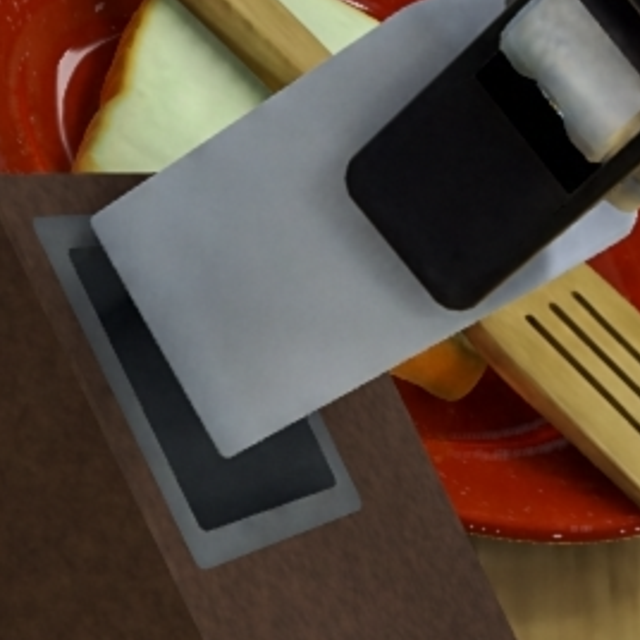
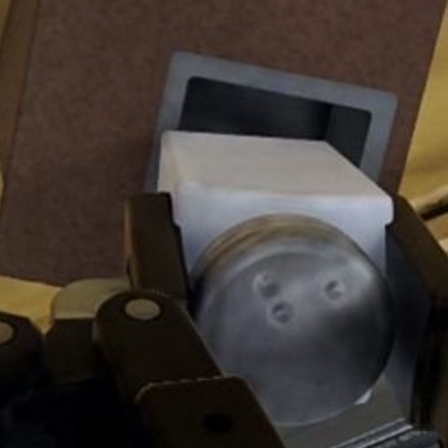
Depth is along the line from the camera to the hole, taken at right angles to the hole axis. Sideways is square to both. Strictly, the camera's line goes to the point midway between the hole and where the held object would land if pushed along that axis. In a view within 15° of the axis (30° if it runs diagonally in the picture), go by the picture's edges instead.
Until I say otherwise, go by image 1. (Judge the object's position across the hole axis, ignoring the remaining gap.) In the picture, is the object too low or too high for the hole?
It's too high in the picture.
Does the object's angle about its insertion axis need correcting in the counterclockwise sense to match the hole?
No.
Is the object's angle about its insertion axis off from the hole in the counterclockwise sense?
Yes.
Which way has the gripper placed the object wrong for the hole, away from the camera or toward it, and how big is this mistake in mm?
Away from the camera, 4.7 mm.
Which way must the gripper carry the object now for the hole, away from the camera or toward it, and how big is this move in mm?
Toward the camera, 4.7 mm.
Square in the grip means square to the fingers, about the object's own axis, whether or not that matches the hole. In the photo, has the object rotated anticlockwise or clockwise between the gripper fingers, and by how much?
It has rotated 2° clockwise between the fingers.
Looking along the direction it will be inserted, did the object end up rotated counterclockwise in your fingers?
No
